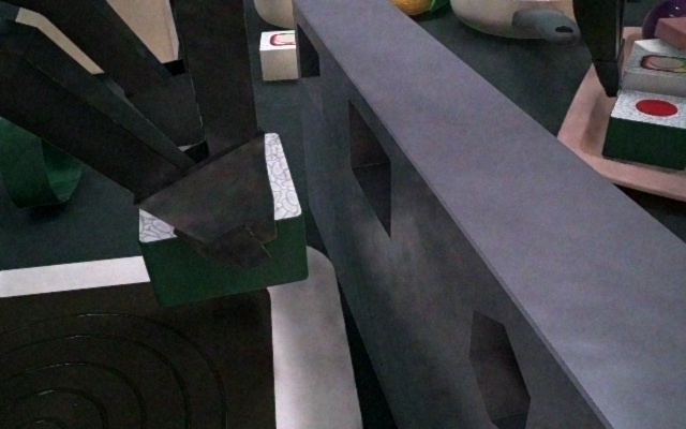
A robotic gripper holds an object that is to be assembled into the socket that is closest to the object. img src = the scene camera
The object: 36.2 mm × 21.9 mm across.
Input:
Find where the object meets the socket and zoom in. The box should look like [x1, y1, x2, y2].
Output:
[120, 0, 480, 360]
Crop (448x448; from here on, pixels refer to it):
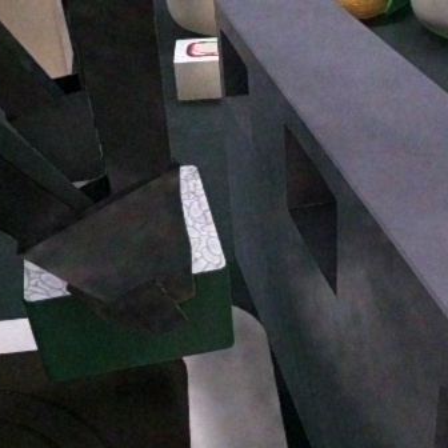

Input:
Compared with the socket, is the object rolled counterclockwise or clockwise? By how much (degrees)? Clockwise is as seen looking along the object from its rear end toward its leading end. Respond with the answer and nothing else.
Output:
7° clockwise

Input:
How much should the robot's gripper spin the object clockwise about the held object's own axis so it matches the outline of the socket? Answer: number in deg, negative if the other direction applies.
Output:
-7

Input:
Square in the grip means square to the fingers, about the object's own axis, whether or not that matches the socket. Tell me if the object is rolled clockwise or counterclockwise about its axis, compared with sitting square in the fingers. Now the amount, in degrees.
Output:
9° clockwise

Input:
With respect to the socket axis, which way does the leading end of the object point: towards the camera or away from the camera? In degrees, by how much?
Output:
1° towards

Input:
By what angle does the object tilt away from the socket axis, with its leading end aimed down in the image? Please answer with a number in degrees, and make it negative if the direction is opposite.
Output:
0

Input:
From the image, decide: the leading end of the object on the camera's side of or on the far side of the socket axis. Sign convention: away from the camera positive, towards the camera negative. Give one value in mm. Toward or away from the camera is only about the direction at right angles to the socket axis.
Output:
2.4

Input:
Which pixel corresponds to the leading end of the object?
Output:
[216, 251]

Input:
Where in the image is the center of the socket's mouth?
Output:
[308, 205]

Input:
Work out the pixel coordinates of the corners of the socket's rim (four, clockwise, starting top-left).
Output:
[283, 119], [337, 197], [336, 300], [287, 210]

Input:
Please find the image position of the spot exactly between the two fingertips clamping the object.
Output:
[155, 245]

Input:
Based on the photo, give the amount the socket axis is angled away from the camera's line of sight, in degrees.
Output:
76

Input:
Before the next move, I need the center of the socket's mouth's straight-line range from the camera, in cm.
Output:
16.3 cm

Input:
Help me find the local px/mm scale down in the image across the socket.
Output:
4.8

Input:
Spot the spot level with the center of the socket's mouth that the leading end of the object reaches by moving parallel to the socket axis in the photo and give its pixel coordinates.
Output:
[311, 235]
